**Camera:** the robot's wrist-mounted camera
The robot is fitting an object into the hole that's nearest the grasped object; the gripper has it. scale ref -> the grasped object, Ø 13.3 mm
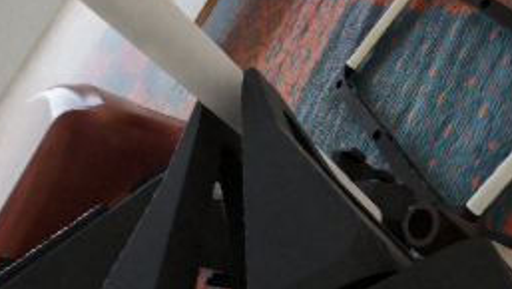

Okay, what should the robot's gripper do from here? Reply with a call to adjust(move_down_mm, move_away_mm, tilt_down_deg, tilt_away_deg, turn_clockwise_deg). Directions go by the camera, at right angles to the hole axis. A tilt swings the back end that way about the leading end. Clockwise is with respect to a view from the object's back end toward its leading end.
adjust(-7.0, -6.3, 10, 17, 0)
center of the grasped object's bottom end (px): (366, 219)
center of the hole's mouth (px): (420, 224)
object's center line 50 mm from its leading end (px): (314, 171)
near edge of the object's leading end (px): (379, 226)
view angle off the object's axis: 28.4°
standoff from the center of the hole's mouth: 26.1 mm
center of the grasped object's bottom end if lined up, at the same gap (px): (382, 207)
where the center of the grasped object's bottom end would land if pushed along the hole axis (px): (404, 235)
